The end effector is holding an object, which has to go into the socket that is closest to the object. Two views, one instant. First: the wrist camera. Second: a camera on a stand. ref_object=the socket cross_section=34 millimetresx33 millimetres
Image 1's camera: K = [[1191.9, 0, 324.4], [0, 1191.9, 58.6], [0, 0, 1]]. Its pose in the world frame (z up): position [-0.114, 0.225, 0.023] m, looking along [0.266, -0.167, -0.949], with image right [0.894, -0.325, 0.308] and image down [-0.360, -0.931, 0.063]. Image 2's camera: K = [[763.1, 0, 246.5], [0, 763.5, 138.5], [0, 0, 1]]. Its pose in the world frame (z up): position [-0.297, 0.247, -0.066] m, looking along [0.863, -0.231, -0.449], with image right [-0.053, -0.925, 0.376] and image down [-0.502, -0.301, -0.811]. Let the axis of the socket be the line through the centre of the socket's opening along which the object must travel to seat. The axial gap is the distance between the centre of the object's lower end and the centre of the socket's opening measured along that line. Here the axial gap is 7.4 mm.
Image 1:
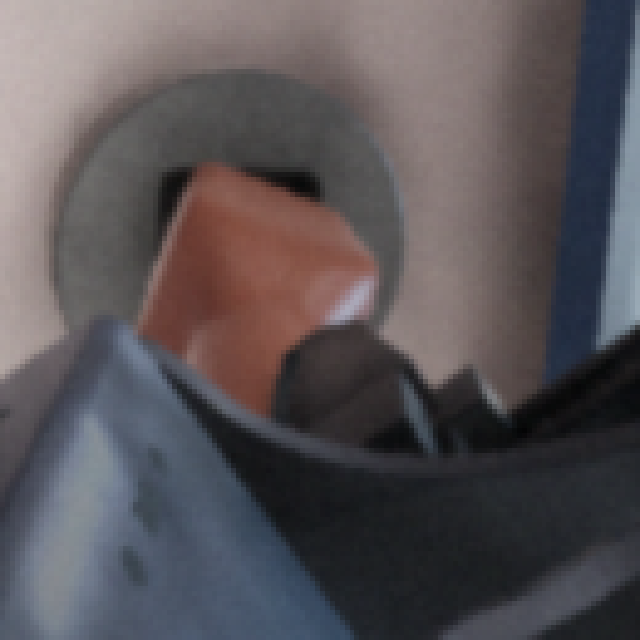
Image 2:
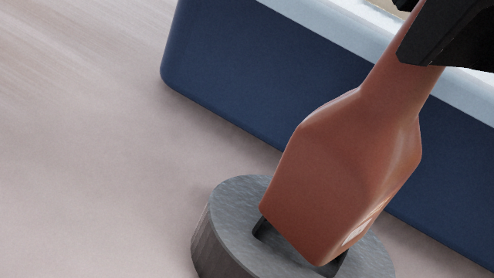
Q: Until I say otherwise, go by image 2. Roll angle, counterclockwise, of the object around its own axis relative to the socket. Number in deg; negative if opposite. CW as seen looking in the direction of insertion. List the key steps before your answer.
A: Across its leading end, its midline runs from (281, 190) to (344, 252)
Matched to the socket, that would run from (274, 196) to (350, 244)
So it's rolled about 18° clockwise
Answer: -18
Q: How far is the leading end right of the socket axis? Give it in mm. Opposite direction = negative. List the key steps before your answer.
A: Leading end at (312, 220), socket at (303, 236)
Gap along the axis ≈ 7.4 mm
Pushed straight in, it lands at (303, 236)
Its miss has a component of 0.3 px right
Scale that way ≈ 2.81 px/mm
Offset = 0.3 / 2.81 = 0.1 mm
Answer: 0.1
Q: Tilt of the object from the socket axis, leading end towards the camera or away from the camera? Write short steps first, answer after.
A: If it were straight, the object would be seen about 60° from end-on
It's seen about 47° from end-on
Its tail end leans 60 - 47 = 13° towards the camera, so its leading end points away from the camera
Answer: away
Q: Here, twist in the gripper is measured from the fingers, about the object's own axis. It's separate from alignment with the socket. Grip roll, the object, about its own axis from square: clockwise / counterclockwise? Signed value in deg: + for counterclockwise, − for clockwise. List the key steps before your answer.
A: Across its leading end, its midline runs from (281, 190) to (344, 252)
Square in the fingers, that would run from (300, 186) to (325, 257)
So it's rolled about 33° counterclockwise
Answer: 33
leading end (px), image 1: (246, 259)
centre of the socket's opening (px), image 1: (238, 250)
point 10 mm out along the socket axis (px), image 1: (250, 261)
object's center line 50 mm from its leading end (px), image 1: (251, 347)
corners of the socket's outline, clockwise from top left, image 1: (160, 167), (323, 171), (312, 329), (149, 331)
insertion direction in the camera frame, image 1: [-0.31, -0.06, 0.95]
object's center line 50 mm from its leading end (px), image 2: (375, 122)
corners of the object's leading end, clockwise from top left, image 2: (252, 207), (308, 174), (370, 233), (316, 273)
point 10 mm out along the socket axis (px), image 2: (315, 214)
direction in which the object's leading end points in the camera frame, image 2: [-0.34, 0.68, 0.65]
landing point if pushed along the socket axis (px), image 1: (237, 250)
